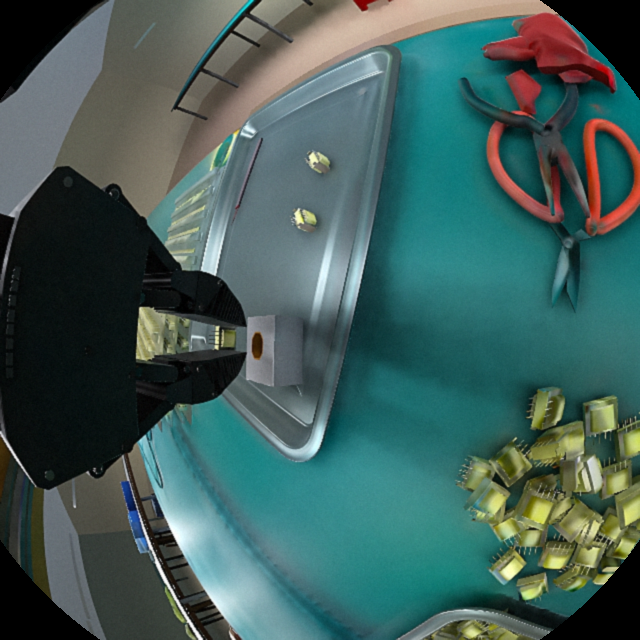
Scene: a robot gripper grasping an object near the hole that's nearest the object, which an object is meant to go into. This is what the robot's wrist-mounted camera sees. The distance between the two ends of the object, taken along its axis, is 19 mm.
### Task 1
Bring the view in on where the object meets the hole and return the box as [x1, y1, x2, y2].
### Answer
[180, 290, 280, 390]
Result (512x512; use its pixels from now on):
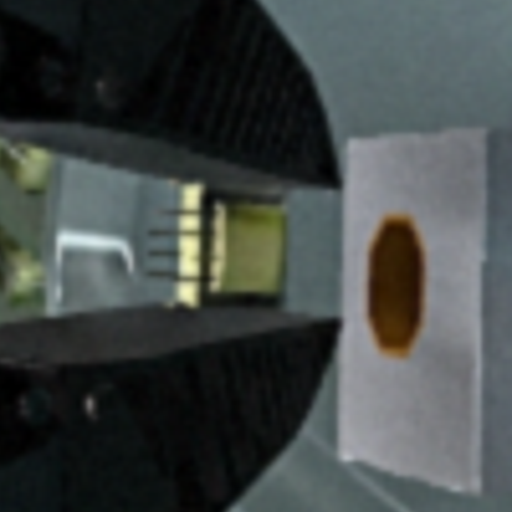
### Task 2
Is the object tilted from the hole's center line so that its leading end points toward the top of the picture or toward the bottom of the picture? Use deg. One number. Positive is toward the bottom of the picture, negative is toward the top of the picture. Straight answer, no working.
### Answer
1
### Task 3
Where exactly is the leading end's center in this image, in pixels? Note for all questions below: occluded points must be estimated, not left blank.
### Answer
(277, 249)
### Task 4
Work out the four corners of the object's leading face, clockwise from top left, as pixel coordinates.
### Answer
(270, 189), (291, 189), (286, 311), (265, 308)
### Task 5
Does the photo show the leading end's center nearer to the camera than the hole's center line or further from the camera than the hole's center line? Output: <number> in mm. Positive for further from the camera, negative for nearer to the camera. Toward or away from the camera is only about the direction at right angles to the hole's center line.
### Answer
0.7
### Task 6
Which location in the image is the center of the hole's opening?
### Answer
(394, 285)
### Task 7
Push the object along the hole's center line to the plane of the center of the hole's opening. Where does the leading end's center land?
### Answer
(393, 254)
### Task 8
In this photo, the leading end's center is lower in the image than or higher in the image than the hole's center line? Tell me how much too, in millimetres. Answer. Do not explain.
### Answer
higher, 4.7 mm
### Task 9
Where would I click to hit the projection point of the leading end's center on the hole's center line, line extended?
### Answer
(279, 282)
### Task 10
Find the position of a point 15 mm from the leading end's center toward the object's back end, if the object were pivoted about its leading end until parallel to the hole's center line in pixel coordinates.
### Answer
(184, 245)
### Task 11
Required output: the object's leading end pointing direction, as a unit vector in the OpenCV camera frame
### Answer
[0.68, 0.08, 0.72]
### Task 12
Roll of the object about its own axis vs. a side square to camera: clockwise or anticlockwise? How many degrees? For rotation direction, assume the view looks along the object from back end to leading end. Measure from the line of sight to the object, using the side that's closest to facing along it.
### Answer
0°
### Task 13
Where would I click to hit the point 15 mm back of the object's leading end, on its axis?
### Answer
(185, 244)
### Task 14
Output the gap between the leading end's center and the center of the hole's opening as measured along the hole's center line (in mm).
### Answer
20.1 mm
